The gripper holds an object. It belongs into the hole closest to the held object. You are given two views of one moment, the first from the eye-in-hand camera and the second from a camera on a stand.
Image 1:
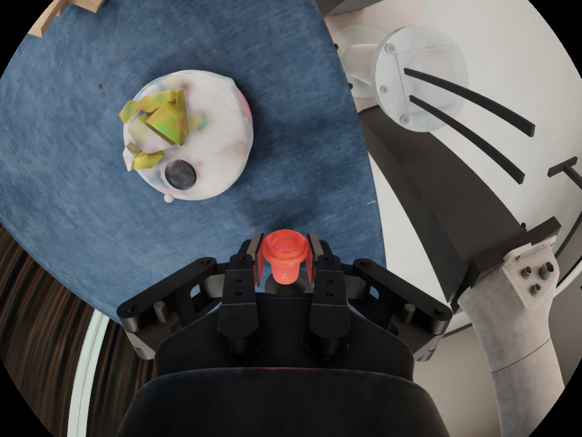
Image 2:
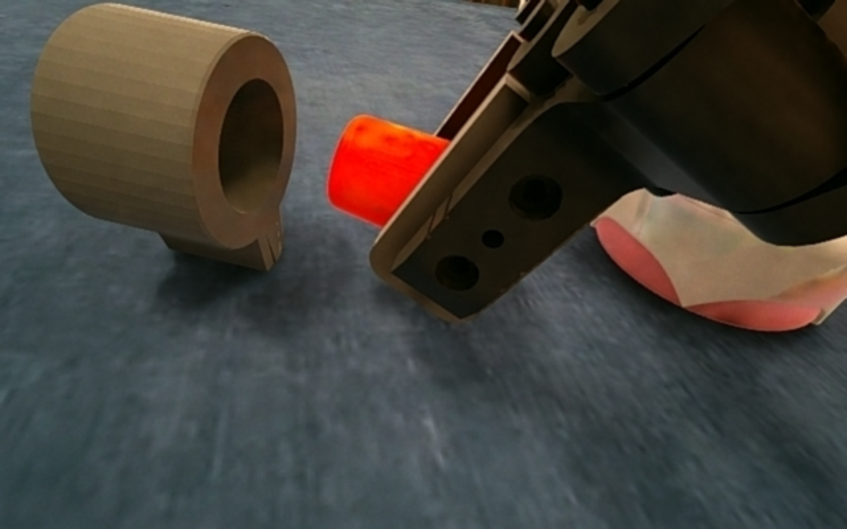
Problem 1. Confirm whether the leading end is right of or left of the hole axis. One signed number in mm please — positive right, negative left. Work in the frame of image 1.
-3.1
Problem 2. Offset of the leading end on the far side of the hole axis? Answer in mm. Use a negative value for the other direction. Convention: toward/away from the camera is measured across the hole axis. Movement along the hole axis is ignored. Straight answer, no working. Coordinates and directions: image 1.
-0.2
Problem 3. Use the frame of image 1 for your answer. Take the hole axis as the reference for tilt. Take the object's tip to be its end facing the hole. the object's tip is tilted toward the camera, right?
yes
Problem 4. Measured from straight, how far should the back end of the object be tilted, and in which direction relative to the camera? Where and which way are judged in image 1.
9°, toward the camera
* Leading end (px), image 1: (285, 275)
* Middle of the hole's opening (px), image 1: (289, 286)
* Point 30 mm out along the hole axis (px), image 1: (289, 265)
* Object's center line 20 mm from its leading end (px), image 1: (285, 257)
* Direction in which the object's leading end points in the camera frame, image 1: [-0.01, 0.83, 0.56]
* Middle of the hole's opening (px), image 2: (255, 148)
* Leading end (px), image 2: (341, 159)
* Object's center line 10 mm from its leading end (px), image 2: (389, 176)
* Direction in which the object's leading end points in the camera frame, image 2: [-0.94, -0.34, -0.04]
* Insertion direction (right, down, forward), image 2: [-0.97, -0.22, 0.05]
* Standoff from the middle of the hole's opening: 16.6 mm
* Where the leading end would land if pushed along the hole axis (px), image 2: (262, 141)
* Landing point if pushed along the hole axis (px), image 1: (285, 286)
